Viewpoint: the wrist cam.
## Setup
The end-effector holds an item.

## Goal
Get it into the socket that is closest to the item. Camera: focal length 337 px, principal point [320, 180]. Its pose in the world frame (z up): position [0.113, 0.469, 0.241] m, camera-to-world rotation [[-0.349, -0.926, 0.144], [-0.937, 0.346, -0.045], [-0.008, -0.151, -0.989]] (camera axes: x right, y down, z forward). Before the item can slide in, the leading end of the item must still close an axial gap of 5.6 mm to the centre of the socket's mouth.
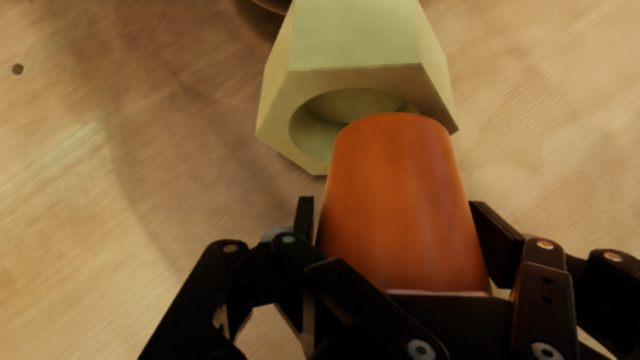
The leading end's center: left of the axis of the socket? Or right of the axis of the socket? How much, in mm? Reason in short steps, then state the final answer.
Leading end at [389, 139], socket at [353, 133]
Gap along the axis ≈ 5.6 mm
Pushed straight in, it lands at [389, 130]
Its miss has a component of 35.4 px right
Scale that way ≈ 1.95 px/mm
Offset = 35.4 / 1.95 = 18.2 mm
So: 18.2 mm right
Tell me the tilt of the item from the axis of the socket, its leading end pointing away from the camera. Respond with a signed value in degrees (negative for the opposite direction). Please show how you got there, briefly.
If it were straight, the item would be seen about 56° from end-on
It's seen about 61° from end-on
Its rear end leans 61 - 56 = 5° away from the camera, so its leading end points towards the camera
So: -5
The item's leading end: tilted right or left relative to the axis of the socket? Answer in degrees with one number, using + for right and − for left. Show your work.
Leading end at [389, 139]
50 mm back along its center line: [393, 237]
If it were straight, that would be at [396, 234]
The difference has a component of 3.2 px left
At about 2.29 px/mm, that's 3.2 / 2.29 = 1.4 mm
Its rear end leans asin(1.4 / 50) = 2° that way, so its leading end points right
So: +2
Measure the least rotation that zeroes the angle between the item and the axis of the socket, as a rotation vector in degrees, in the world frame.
[2, 5, 1]
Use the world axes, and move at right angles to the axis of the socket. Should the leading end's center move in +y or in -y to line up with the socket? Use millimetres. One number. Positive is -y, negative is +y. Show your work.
Move right ≈ -18.2 mm, along [-0.33, -0.93, 0.15]
Move away from the camera ≈ 0.5 mm, along [-0.35, -0.03, -0.94]
y: -18.2 × -0.93 + 0.5 × -0.03 = 16.9 mm
So: -16.9
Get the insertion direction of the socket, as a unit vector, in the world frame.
[0.88, -0.36, -0.32]
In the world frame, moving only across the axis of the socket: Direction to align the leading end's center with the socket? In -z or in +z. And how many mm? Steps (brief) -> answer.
Move right ≈ -18.2 mm, along [-0.33, -0.93, 0.15]
Move away from the camera ≈ 0.5 mm, along [-0.35, -0.03, -0.94]
z: -18.2 × 0.15 + 0.5 × -0.94 = -3.2 mm
So: 3.2 mm -z
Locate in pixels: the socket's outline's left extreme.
[289, 137]
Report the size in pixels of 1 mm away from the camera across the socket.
1.1
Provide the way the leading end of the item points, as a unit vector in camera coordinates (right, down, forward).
[0.05, -0.93, 0.37]
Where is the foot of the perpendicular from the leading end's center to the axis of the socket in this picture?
[354, 142]
